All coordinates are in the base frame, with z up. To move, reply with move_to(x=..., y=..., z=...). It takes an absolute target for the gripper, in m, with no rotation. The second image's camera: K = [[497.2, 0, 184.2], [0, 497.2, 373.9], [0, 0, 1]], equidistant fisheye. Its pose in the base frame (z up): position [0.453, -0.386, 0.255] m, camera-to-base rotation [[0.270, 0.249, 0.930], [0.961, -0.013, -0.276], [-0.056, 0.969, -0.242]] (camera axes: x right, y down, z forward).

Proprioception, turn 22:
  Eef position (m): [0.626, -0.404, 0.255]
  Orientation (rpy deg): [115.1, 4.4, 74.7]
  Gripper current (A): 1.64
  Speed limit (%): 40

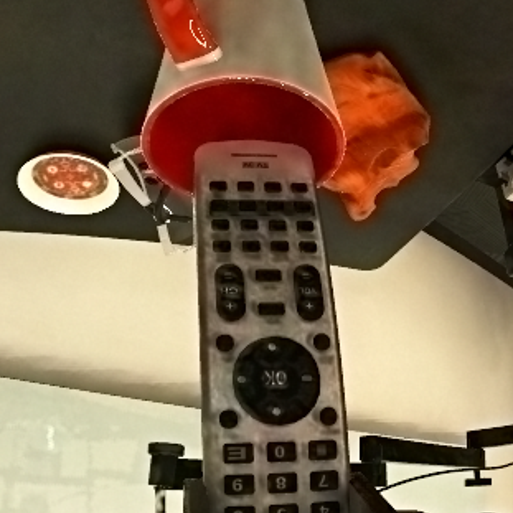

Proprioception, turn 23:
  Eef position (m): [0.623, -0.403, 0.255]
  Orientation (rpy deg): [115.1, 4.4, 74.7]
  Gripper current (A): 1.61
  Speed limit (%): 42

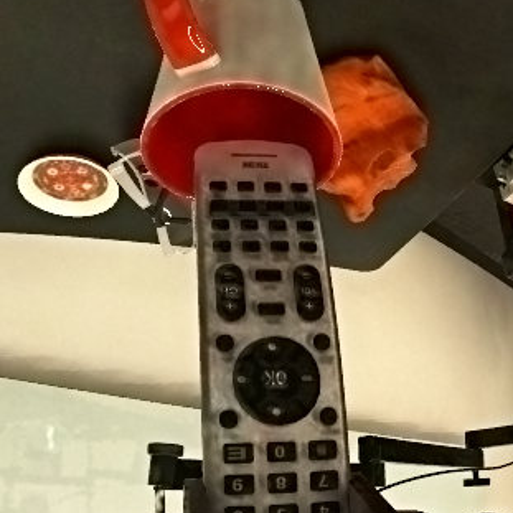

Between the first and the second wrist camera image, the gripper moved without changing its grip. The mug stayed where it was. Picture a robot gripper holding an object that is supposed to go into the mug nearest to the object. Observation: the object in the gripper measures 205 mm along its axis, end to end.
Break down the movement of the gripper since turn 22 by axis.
[-0.003, 0.001, 0.000]
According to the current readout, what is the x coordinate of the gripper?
0.623
